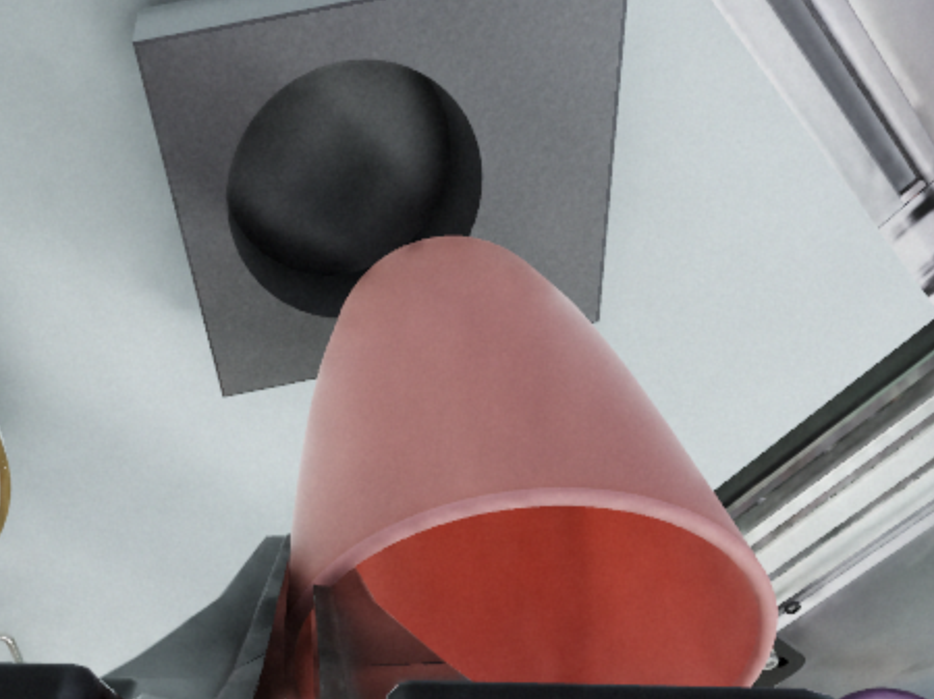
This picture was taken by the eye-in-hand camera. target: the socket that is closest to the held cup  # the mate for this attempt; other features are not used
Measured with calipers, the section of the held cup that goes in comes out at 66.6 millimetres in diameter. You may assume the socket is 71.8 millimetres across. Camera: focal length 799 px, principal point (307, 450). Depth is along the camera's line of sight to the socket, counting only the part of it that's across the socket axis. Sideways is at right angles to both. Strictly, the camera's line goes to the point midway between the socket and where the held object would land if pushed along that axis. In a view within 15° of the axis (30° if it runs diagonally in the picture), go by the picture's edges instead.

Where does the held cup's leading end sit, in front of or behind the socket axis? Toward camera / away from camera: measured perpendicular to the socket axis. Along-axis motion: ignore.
Behind
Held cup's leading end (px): (441, 329)
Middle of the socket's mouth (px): (356, 201)
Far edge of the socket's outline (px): (412, 299)
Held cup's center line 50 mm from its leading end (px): (468, 451)
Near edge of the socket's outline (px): (288, 83)
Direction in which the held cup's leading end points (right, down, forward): [0.01, -0.64, 0.77]
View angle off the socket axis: 22.4°
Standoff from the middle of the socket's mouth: 34.0 mm
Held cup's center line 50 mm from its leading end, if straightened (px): (505, 439)
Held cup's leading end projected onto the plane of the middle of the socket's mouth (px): (410, 275)
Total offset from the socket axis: 28.7 mm
